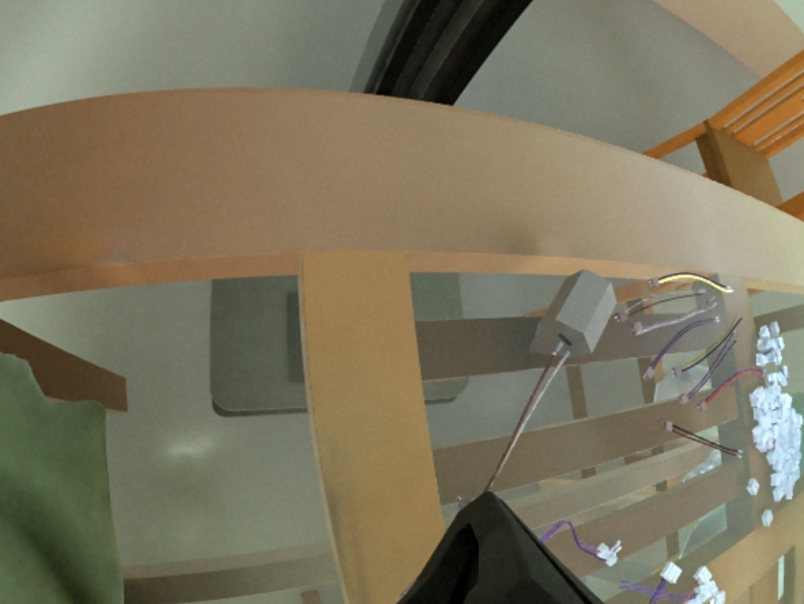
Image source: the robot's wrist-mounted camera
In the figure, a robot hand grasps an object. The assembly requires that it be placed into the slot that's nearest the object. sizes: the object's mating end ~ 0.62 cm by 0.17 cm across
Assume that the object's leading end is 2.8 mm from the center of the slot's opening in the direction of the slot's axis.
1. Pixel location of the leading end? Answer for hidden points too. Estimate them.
[565, 346]
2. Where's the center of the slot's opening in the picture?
[564, 339]
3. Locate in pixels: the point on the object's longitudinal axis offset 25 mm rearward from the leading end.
[538, 393]
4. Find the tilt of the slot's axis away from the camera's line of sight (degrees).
59°
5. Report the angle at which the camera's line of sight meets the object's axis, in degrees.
52°
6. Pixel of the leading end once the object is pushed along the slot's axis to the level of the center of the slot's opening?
[568, 341]
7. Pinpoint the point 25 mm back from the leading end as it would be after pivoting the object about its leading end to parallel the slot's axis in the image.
[537, 397]
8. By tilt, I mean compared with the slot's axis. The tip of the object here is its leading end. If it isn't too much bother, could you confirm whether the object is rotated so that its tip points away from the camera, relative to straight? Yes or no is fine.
Yes
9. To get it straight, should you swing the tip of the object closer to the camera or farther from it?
closer
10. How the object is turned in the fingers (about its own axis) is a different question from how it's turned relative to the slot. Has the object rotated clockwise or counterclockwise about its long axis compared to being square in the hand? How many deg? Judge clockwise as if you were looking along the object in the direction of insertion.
Can't tell exactly from this view: probably between 22° clockwise and 19° counterclockwise. A closer look or another angle would help.
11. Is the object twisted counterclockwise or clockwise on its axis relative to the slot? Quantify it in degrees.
Hard to tell from this view: somewhere between 29° clockwise and 11° counterclockwise. A closer look or another angle would help.
